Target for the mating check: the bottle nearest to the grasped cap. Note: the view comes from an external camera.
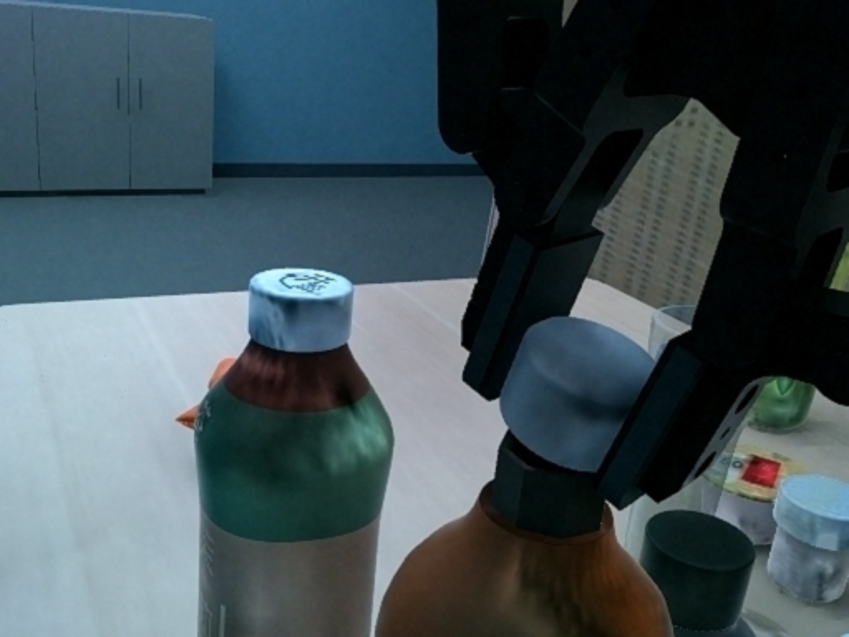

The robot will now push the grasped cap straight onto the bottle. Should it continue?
No. Swing the grasped cap's rear end 13° left and 12° to the far side, pivoting on its leading end. Shift the grasped cap 1 mm left and 4 mm to the near side. Then slide it straight on.
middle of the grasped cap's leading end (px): [565, 423]
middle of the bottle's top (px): [557, 449]
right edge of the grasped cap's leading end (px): [633, 448]
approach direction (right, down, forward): [-0.09, 0.94, 0.33]
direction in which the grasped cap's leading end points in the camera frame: [-0.26, 0.80, 0.53]
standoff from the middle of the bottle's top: 4 mm
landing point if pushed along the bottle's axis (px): [563, 440]
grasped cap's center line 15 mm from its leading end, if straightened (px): [576, 355]
